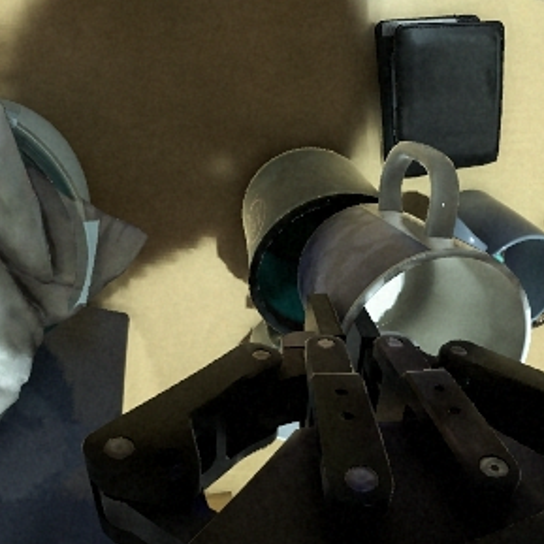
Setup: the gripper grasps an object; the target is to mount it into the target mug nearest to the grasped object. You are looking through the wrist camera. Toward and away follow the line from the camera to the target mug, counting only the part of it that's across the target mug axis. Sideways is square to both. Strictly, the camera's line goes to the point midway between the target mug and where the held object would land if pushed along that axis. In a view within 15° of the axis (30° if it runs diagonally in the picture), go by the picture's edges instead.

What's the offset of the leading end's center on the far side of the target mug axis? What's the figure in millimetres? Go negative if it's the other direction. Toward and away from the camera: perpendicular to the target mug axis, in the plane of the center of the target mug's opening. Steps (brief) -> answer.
Leading end at (367, 274), target mug at (339, 277)
Gap along the axis ≈ 22.4 mm
Pushed straight in, it lands at (355, 252)
Its miss has a component of 14.9 px towards the camera
Scale that way ≈ 1.41 px/mm
Offset = 14.9 / 1.41 = 10.6 mm
So: -10.6
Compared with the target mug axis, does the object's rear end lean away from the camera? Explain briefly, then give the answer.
Leading end at (367, 274)
50 mm back along its center line: (400, 310)
If it were straight, that would be at (401, 337)
The difference has a component of 20.9 px towards the camera
At about 1.59 px/mm, that's 20.9 / 1.59 = 13.1 mm
Its rear end leans asin(13.1 / 50) = 15° that way, so its leading end points away from the camera
So: No
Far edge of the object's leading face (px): (395, 329)
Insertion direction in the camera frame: [-0.12, -0.53, 0.84]
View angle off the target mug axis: 38 deg
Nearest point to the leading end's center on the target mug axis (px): (349, 300)
